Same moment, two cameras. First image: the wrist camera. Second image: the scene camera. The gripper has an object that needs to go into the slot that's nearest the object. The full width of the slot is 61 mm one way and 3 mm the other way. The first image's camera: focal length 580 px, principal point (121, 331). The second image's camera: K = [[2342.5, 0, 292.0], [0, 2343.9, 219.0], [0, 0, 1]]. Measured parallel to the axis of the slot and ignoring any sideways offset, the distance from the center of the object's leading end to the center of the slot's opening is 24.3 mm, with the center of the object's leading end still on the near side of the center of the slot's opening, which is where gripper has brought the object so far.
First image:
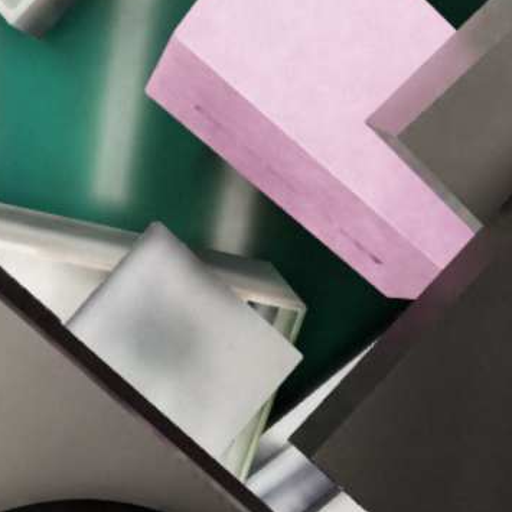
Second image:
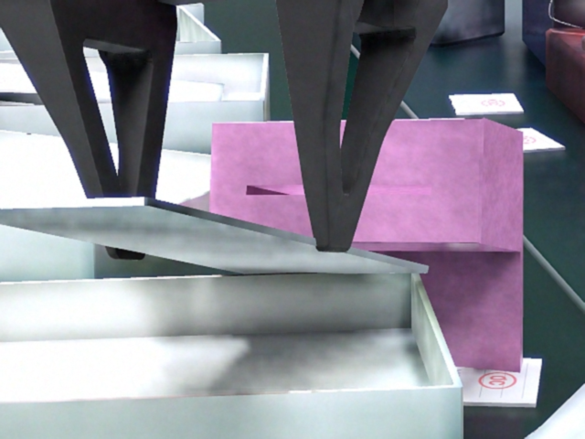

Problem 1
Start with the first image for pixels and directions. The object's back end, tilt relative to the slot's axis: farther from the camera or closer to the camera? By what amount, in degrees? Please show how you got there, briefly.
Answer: If it were straight, the object would be seen about 81° from end-on
It's seen about 78° from end-on
Its back end leans 81 - 78 = 3° closer to the camera, so its leading end points farther from the camera
Answer: Closer, 3 degrees

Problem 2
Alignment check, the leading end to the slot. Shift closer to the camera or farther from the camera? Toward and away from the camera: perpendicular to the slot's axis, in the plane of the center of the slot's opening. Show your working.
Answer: The first image: leading end at (231, 289), slot at (291, 187)
The second image: leading end at (336, 270), slot at (337, 189)
Let g be the gap along the axis, d the offset away from the first image's camera, and s the offset to the right in the first image
s ≈ 3.6 mm
In the first image it looks 32.2 mm out along the axis: 0.94 g + 0.34 d = 32.2
In the second image it looks 23.1 mm across the axis (down is positive): 0.89 d - 0.45 s = 23.1
Solving: g = 24.2 mm, d = 27.8 mm
Answer: Closer

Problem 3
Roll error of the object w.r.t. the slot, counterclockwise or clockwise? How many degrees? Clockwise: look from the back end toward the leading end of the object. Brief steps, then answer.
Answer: Across its leading end, its midline runs from (156, 219) to (302, 355)
Matched to the slot, that would run from (156, 219) to (301, 355)
So it's rolled about 1° counterclockwise
Answer: Counterclockwise, 1 degree
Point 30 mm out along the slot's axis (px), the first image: (217, 285)
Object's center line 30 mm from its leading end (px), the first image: (164, 367)
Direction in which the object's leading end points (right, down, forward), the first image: [0.66, -0.75, 0.04]
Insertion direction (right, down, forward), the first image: [0.60, -0.80, -0.01]
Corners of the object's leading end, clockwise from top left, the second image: (247, 267), (429, 266), (429, 273), (247, 274)
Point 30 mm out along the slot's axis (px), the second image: (298, 180)
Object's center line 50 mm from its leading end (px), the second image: (255, 252)
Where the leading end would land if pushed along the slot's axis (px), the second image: (366, 274)
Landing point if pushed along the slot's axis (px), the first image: (281, 222)
